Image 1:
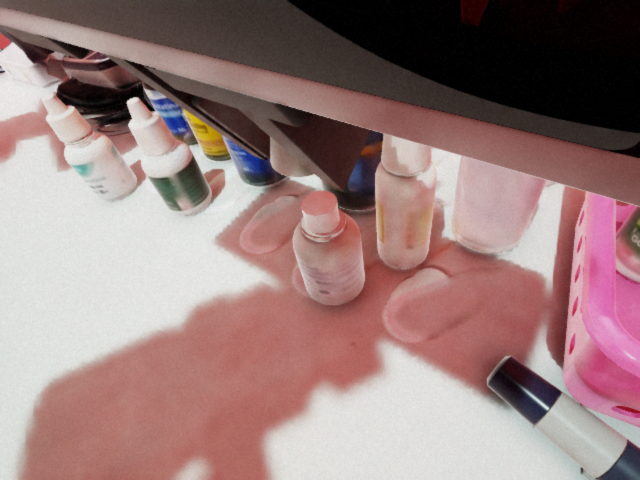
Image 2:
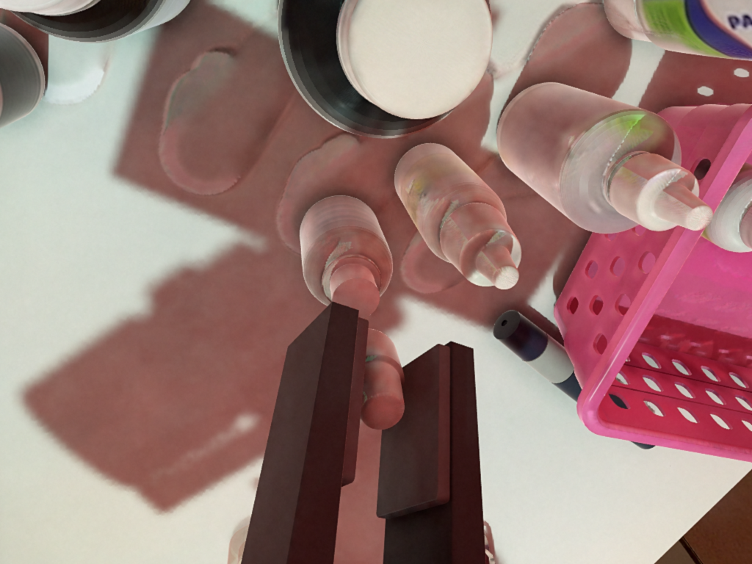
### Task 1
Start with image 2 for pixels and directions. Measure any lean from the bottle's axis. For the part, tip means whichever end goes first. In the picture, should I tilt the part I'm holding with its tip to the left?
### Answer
No

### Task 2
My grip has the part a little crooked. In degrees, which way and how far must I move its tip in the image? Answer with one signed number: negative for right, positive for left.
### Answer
-6°

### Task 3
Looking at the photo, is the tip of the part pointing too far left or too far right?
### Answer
It's pointing too far left.

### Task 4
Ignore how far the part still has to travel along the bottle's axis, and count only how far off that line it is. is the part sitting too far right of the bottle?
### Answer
no

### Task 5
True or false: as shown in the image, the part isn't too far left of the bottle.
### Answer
False

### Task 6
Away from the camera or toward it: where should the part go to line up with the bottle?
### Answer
Toward it

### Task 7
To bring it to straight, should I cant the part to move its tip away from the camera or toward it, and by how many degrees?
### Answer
Tip toward the camera, 4°

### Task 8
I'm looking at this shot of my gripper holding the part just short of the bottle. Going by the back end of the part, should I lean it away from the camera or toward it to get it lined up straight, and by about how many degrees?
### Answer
Away from the camera, 4°
